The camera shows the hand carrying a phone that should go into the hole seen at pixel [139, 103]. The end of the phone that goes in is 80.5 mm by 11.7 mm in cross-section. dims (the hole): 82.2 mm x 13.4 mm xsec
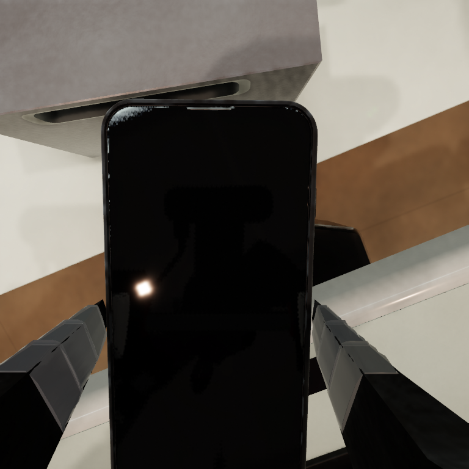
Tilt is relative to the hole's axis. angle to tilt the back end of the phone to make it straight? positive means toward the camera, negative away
-2°

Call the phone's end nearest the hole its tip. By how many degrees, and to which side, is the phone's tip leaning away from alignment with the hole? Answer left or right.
10 degrees, right

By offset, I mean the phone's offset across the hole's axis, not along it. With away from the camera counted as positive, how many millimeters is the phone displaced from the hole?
-13 mm

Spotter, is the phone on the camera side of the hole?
Yes

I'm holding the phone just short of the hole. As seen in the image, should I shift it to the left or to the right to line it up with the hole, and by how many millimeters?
To the left, 27 mm

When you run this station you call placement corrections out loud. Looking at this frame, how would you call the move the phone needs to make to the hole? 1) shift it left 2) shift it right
1
